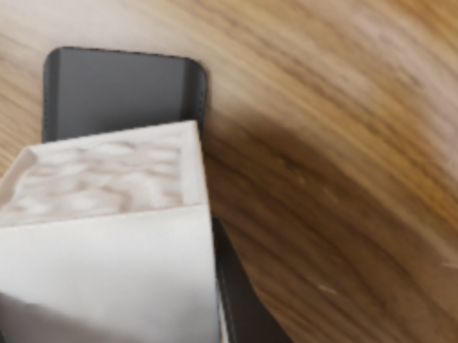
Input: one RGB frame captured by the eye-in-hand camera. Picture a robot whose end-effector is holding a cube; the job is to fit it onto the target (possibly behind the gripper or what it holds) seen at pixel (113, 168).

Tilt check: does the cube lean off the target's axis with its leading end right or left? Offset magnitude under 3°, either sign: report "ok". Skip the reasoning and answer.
left
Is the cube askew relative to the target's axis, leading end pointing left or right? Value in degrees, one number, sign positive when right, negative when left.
-9
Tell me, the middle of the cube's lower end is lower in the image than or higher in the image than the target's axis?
lower
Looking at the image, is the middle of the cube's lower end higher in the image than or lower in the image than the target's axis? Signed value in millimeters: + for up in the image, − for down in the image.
-2.1
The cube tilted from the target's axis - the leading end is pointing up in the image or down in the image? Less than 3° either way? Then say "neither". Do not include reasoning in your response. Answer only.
up
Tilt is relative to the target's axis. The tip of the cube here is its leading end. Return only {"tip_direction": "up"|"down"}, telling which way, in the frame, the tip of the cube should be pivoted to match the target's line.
{"tip_direction": "down"}
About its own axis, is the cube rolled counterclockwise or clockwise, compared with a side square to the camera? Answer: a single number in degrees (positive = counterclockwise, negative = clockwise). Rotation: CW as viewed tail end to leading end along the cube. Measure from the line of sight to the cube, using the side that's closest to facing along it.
20
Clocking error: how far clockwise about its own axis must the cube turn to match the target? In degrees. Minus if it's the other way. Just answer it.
15
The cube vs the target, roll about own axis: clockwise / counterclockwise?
counterclockwise
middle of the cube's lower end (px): (124, 210)
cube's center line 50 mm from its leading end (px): (103, 313)
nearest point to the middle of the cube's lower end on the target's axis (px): (84, 198)
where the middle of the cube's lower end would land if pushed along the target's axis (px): (146, 177)
